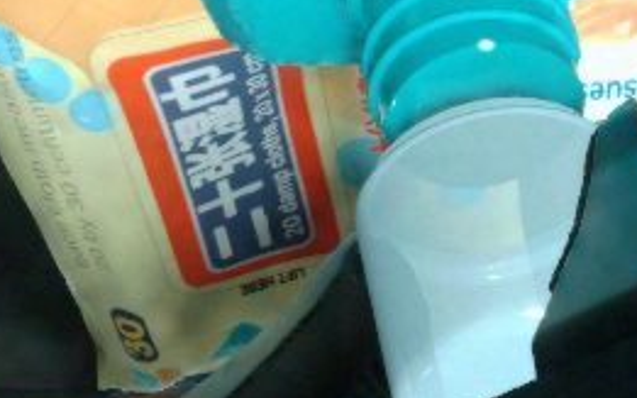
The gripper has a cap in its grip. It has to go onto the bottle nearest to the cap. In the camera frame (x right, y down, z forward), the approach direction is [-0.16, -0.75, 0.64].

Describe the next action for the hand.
Tilt the cap's rear end 3.3° towards the camera, pivoting on its leading end. Shift the cap 1.6 mm right. Then slide it straight on.
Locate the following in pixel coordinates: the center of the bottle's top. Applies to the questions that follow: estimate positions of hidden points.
[486, 124]
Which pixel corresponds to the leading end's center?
[487, 179]
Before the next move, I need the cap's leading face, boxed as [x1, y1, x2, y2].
[368, 97, 605, 253]
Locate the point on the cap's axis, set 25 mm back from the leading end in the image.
[528, 345]
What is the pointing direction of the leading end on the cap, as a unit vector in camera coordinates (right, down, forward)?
[-0.17, -0.79, 0.60]
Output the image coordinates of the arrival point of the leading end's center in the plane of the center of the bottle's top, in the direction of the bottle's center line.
[475, 127]
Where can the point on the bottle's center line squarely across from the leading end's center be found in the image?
[499, 175]
